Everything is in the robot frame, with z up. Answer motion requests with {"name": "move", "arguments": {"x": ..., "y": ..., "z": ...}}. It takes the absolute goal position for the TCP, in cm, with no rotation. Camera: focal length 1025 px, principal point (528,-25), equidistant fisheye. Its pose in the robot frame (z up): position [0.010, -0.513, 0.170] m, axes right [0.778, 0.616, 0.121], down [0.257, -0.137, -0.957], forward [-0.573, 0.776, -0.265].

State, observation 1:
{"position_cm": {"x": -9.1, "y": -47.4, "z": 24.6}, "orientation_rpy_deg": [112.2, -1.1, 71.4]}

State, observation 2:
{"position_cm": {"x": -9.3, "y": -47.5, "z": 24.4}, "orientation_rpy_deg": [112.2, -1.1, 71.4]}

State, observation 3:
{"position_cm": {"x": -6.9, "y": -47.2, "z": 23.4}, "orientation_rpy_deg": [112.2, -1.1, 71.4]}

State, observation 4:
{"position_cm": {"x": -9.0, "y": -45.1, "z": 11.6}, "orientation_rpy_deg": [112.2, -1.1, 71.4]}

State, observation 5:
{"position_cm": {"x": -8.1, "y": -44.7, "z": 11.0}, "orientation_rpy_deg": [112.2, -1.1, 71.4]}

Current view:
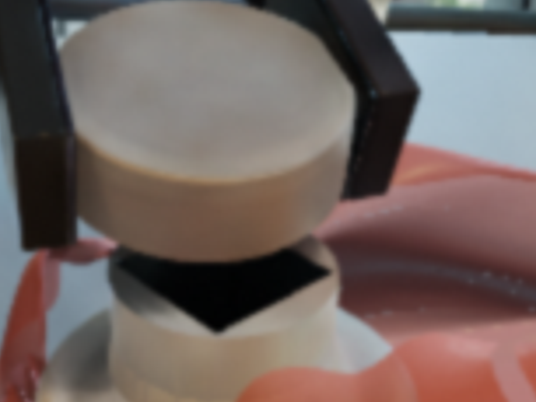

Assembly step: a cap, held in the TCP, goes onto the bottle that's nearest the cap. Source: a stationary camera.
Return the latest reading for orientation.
[112.2, -1.1, 71.4]
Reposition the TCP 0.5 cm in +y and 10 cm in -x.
{"name": "move", "arguments": {"x": -18.1, "y": -44.2, "z": 11.0}}
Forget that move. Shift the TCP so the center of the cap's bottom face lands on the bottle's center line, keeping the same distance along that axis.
{"name": "move", "arguments": {"x": -7.4, "y": -44.8, "z": 11.0}}
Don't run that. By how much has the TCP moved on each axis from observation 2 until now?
{"x": 1.2, "y": 2.8, "z": -13.4}
